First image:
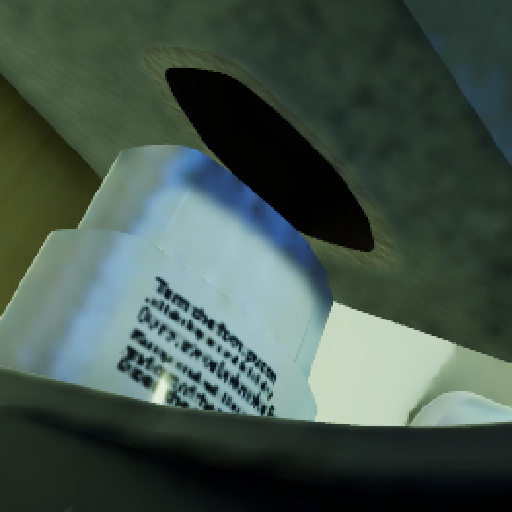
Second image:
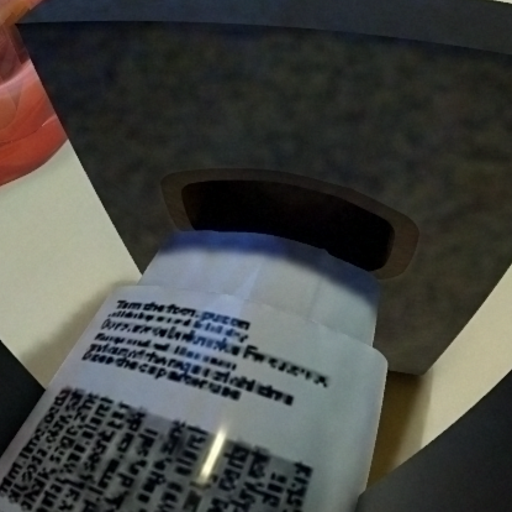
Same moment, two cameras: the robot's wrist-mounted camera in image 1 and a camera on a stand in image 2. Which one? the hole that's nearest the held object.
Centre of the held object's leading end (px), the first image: (228, 231)
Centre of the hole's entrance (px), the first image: (271, 163)
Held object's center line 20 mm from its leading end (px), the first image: (172, 360)
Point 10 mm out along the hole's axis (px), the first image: (236, 216)
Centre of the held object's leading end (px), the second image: (267, 285)
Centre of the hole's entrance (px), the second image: (284, 230)
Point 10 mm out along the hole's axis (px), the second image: (270, 274)
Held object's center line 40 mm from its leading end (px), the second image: (180, 497)
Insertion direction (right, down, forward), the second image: [0.33, -0.71, 0.62]
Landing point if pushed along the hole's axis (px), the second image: (285, 229)
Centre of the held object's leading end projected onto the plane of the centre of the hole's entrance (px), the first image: (272, 163)
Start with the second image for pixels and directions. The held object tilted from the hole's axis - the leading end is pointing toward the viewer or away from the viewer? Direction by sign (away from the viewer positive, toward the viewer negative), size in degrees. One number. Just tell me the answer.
13
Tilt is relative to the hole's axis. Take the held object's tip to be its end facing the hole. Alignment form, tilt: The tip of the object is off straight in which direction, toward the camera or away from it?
The tip is off straight by 13° away from the camera.
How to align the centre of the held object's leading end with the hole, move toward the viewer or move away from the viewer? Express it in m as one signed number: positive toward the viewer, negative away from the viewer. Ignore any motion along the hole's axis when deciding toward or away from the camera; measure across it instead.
-0.0003
